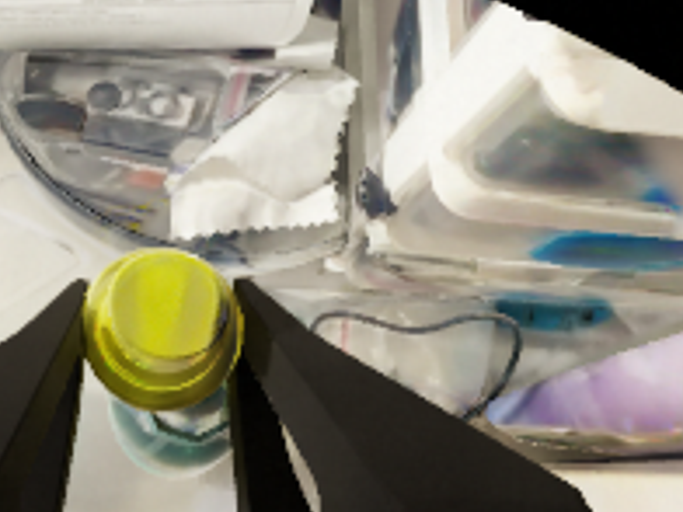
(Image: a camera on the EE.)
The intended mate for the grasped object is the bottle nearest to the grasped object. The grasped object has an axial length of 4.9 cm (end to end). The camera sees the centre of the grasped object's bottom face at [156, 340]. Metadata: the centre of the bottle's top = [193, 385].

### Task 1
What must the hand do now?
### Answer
Tilt the grasped object's tail end 5 degrees toward the top of the picture, pivoting on its leading end. Move the grasped object 8 mm right and 8 mm toward the bottom of the picture. Then push it straight on.
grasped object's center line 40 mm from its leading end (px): [165, 314]
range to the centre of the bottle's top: 14.8 cm
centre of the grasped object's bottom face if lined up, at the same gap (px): [198, 380]
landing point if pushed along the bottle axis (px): [154, 347]
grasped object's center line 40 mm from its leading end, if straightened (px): [169, 291]
